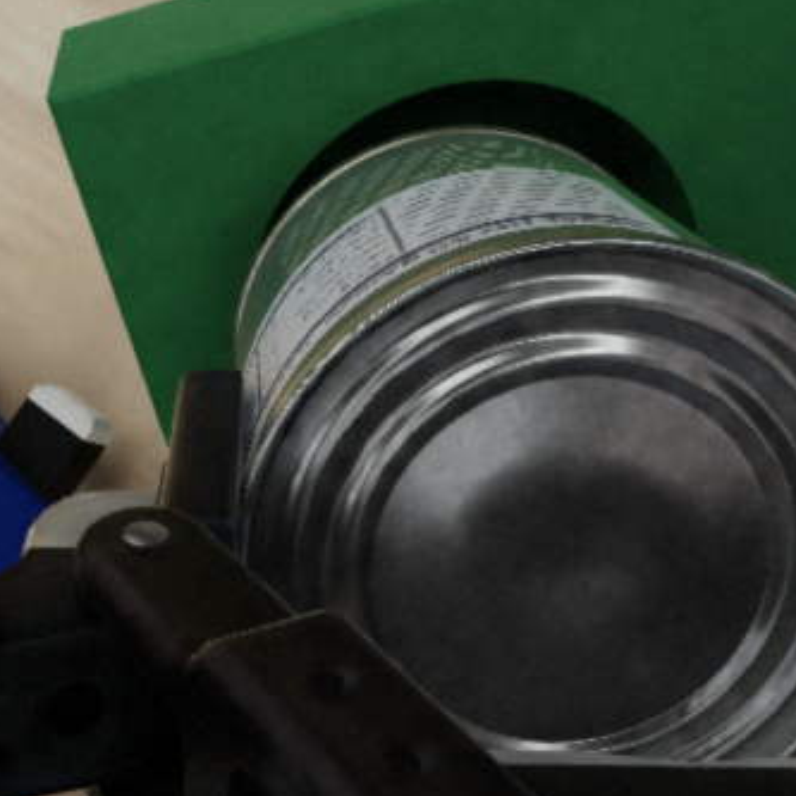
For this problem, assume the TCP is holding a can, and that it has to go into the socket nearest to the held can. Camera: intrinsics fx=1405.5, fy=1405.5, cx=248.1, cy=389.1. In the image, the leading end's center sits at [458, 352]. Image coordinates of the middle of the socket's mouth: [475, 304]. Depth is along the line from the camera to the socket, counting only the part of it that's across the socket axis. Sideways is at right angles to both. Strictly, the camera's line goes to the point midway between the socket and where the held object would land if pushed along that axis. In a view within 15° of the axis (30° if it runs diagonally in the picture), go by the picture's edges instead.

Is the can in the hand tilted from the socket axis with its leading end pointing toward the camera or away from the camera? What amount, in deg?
away, 9.2°

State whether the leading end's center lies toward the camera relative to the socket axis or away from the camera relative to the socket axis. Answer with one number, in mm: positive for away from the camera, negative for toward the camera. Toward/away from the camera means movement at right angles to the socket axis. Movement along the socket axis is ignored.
0.5
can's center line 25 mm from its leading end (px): [487, 408]
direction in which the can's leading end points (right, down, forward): [-0.01, -0.32, 0.95]
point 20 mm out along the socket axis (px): [504, 362]
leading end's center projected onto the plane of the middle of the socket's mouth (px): [444, 321]
